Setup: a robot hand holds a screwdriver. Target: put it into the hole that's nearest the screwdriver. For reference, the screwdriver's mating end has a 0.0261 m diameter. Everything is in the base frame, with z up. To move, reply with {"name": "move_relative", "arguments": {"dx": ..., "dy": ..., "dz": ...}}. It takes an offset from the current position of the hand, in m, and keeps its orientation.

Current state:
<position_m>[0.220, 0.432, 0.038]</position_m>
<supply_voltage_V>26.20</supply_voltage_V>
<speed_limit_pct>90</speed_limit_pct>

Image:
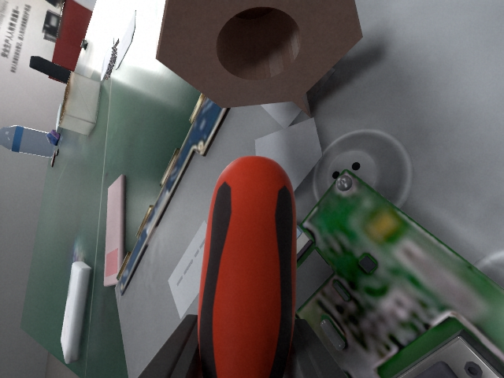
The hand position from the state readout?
[0.220, 0.432, 0.038]
